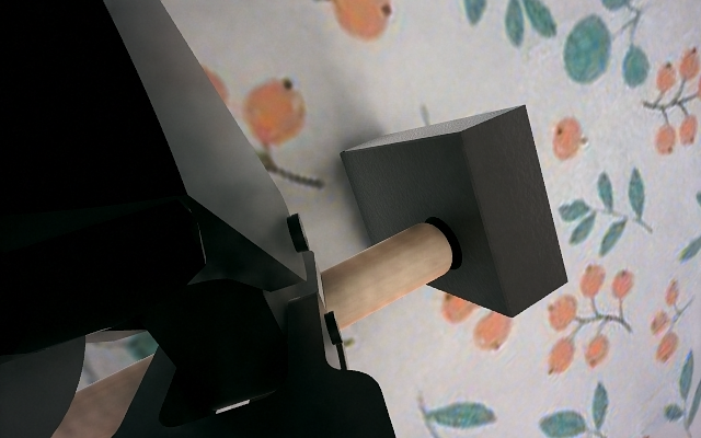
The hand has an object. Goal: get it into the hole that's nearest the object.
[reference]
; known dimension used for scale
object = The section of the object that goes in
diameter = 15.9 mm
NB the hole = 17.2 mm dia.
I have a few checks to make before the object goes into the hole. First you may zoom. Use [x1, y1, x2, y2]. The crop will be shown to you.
[340, 160, 520, 340]
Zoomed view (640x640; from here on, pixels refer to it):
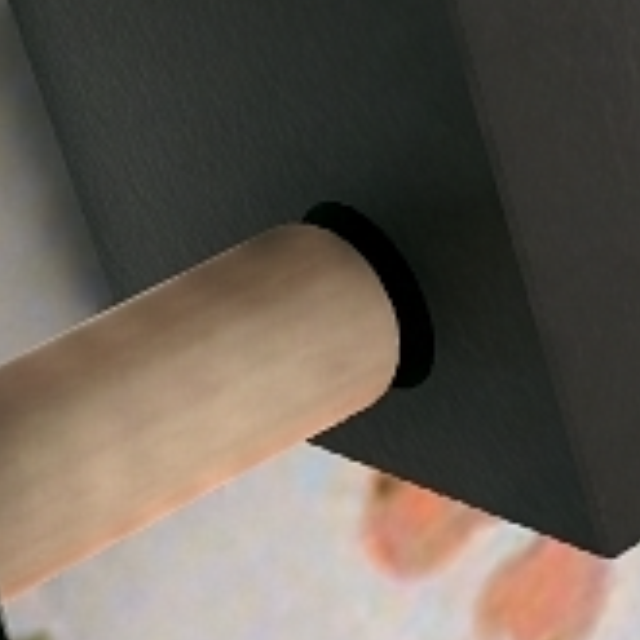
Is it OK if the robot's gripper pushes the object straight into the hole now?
No. Tilt the object's rear end 3 deg away from the viewer, pivoting on its leading end. Move the object 3 mm away from the viewer. Then slide it straight in.
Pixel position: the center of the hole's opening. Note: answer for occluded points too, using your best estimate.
[363, 296]
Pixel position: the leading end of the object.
[357, 296]
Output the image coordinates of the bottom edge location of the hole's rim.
[414, 388]
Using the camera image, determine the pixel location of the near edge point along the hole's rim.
[411, 270]
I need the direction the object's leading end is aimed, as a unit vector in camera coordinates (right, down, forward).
[0.85, -0.37, 0.38]
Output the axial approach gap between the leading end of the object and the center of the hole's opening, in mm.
2 mm
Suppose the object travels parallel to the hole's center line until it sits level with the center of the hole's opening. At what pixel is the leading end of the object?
[379, 285]
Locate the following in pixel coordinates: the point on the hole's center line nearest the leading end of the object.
[341, 307]
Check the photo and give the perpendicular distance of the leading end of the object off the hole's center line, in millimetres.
3 mm
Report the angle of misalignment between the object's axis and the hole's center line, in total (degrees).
3 deg
